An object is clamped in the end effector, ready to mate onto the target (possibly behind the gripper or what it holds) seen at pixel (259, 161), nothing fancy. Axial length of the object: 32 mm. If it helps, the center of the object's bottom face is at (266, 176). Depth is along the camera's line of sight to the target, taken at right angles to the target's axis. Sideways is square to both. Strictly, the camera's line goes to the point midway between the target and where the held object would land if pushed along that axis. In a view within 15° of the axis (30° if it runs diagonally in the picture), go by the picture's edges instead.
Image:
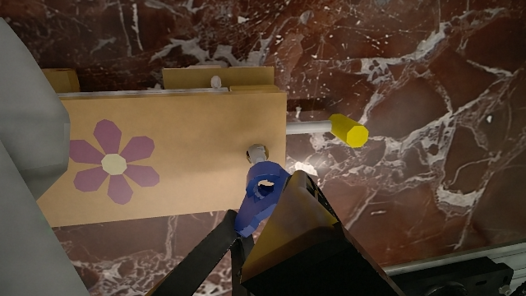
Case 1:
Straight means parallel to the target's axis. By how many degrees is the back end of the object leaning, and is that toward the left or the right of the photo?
12°, toward the left.
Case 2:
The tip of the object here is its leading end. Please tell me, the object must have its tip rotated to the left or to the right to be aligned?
To the left.
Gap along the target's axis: 1.19 cm
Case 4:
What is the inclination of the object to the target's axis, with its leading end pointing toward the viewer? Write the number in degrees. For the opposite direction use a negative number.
7
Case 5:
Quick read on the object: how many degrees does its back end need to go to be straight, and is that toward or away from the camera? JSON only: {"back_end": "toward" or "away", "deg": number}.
{"back_end": "toward", "deg": 7}
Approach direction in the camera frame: [-0.16, -0.33, 0.93]
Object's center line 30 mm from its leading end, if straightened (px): (278, 205)
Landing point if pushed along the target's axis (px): (262, 168)
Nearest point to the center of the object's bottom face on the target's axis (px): (263, 169)
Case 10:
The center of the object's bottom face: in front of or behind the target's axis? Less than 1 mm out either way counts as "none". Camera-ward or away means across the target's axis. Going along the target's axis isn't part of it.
Behind
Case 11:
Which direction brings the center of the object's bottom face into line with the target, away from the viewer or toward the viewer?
Toward
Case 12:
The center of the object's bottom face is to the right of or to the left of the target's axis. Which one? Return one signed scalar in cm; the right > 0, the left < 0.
0.03
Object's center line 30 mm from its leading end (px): (267, 216)
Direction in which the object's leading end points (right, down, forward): [-0.01, -0.51, 0.86]
